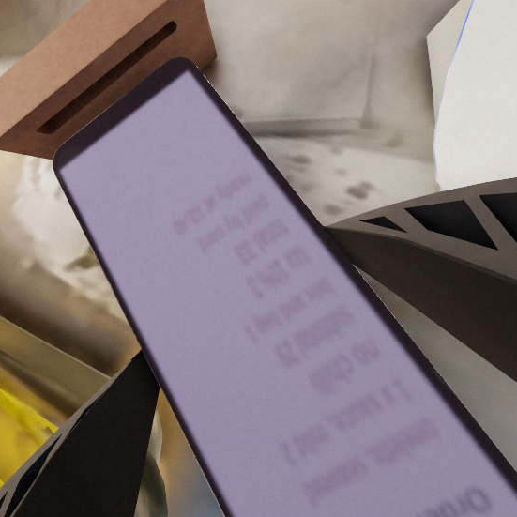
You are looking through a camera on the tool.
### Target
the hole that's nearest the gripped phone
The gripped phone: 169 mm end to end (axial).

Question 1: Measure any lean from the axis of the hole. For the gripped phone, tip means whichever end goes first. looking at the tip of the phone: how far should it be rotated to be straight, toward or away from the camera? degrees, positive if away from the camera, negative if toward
-2°
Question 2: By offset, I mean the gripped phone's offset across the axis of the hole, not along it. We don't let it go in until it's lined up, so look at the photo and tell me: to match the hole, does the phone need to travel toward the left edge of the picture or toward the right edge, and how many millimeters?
Toward the right edge, 3.0 mm
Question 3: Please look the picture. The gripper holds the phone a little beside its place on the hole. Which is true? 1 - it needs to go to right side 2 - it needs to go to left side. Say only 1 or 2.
1
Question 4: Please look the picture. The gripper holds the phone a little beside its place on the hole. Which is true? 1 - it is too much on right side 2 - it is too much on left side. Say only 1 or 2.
2
